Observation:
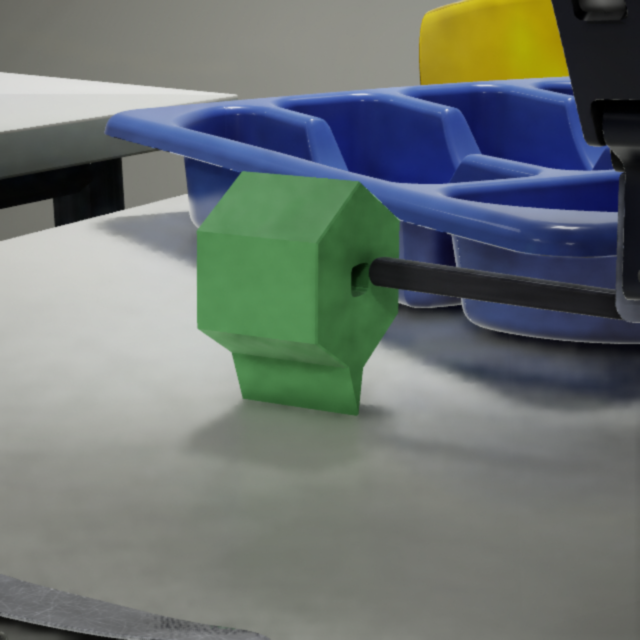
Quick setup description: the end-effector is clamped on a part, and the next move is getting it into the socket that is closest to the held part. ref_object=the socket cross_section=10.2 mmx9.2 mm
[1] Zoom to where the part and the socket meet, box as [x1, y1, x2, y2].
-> [320, 190, 500, 370]
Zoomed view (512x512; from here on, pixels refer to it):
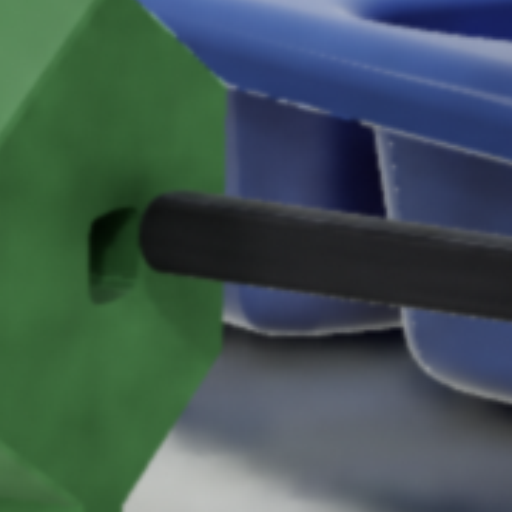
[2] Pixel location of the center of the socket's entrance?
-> (113, 255)
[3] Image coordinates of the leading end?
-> (154, 228)
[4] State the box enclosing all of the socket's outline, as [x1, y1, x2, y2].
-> [88, 206, 138, 304]
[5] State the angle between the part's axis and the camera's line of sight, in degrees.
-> 63
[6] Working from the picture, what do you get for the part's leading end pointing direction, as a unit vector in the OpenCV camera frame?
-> [-0.87, -0.15, 0.47]
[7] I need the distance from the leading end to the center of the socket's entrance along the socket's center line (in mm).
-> 2
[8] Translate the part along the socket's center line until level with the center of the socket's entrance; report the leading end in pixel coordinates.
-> (134, 225)
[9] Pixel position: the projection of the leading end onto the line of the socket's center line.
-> (132, 257)
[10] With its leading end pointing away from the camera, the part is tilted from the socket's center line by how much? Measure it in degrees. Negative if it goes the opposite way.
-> -1
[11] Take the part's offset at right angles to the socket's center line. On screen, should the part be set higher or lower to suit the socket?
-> lower
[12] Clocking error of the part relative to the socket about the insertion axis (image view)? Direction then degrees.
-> CW 6 deg
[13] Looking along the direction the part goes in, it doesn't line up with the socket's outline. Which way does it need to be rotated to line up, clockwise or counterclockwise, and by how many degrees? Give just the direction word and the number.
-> counterclockwise 6
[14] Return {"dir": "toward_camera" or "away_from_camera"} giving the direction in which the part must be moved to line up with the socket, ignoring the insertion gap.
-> {"dir": "toward_camera"}
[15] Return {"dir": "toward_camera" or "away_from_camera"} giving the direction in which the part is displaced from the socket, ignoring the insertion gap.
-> {"dir": "away_from_camera"}
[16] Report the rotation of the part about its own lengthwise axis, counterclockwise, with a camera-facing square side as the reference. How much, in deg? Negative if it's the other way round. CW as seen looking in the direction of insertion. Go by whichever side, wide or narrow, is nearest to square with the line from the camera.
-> +7
